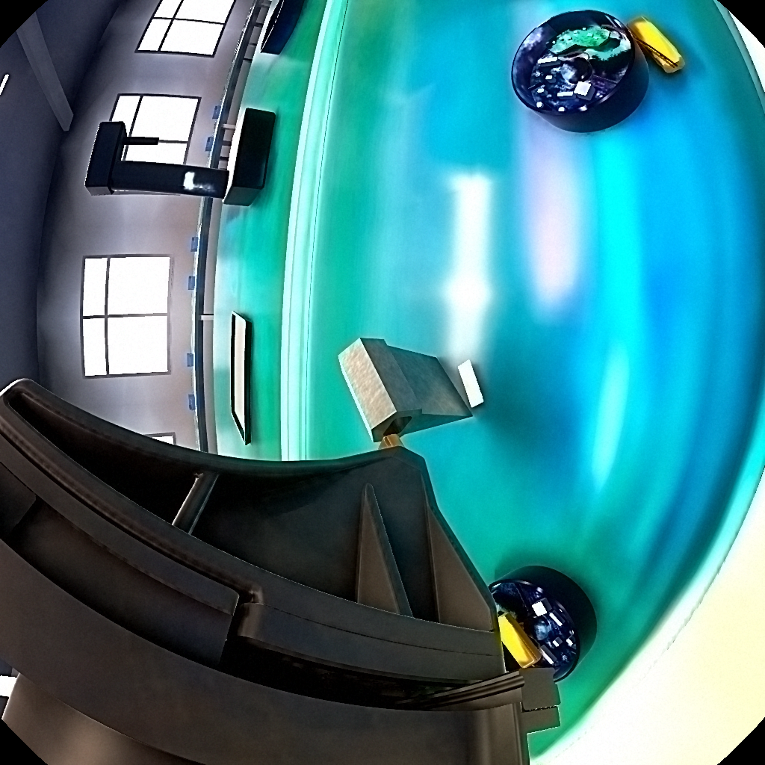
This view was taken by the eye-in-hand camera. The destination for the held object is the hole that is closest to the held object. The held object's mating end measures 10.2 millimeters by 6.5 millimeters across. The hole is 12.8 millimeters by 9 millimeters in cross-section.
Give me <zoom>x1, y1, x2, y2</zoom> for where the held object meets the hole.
<zoom>340, 380, 440, 480</zoom>
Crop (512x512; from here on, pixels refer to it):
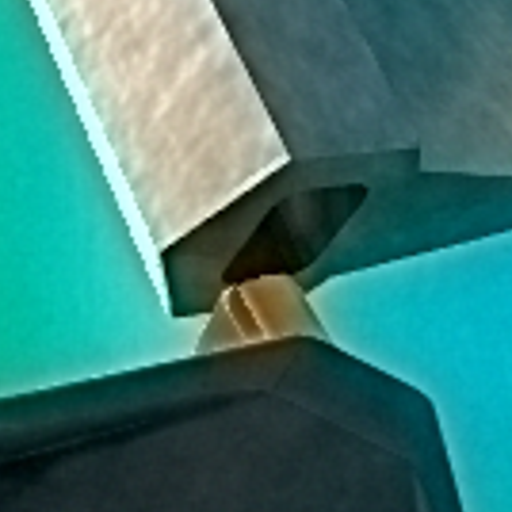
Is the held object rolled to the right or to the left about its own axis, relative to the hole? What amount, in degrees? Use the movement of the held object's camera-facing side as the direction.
5.4° left
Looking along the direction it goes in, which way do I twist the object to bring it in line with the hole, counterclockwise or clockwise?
Twist it 5.4° clockwise.
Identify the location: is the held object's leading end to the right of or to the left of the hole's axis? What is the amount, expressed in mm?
6.4 mm left
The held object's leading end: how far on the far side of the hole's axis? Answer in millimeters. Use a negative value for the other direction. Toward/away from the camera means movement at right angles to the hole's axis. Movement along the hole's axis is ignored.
0.0
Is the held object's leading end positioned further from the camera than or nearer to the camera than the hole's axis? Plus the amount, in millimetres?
0.0 mm
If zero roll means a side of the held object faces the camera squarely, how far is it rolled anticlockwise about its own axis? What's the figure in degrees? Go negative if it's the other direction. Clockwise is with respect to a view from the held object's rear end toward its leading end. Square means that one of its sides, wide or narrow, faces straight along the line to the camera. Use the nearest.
-34.5
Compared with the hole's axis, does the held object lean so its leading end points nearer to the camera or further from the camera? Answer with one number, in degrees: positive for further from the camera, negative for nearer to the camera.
0.3
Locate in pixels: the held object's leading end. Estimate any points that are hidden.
[235, 308]
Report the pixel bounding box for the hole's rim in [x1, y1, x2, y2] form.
[210, 181, 379, 288]
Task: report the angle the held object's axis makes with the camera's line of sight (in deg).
66.5
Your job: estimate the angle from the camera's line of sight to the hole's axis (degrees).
65.6
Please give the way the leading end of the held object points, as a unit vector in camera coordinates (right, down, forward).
[-0.47, -0.71, 0.53]
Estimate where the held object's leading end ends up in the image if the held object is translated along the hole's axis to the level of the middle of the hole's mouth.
[218, 272]
